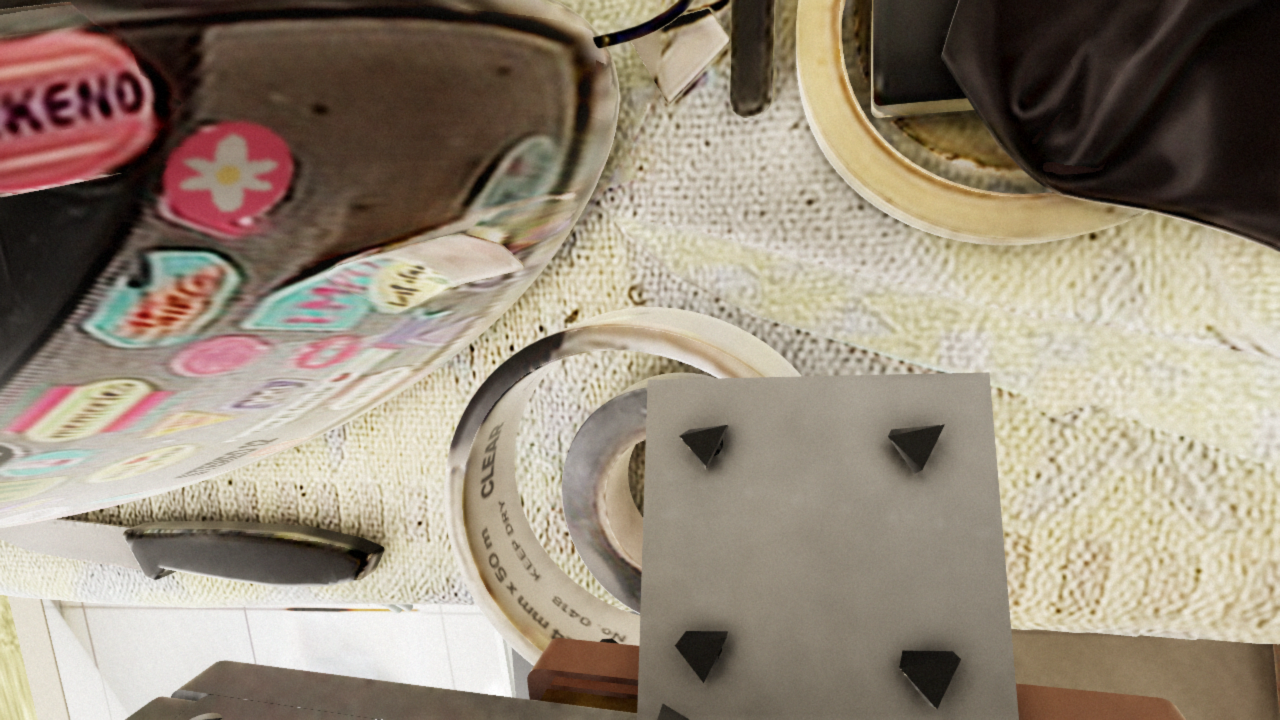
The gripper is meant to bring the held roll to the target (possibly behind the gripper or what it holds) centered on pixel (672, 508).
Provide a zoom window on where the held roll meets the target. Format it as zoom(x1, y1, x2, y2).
zoom(290, 70, 940, 720)
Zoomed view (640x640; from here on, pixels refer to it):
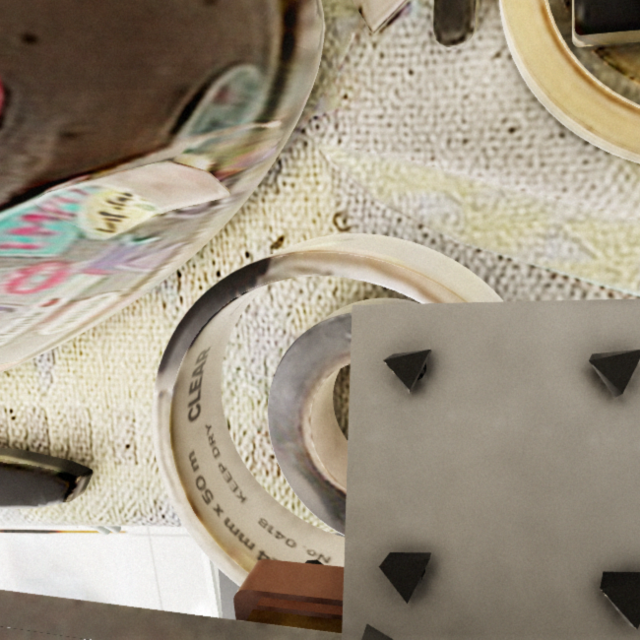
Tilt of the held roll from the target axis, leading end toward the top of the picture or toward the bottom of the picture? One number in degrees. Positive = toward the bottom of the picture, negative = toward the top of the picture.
-3
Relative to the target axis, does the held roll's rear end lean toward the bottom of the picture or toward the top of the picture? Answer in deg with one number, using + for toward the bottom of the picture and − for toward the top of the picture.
3
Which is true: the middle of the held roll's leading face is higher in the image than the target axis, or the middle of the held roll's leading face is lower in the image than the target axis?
Higher
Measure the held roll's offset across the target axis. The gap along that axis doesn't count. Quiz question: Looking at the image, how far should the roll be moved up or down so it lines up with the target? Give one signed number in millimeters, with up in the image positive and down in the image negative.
-12.8 mm
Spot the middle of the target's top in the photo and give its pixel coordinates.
(376, 432)
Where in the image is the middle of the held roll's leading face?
(360, 401)
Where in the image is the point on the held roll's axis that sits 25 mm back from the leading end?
(334, 439)
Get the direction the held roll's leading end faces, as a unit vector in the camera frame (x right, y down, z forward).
[0.27, -0.18, 0.95]
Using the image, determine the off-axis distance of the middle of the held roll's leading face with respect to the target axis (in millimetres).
12.9 mm
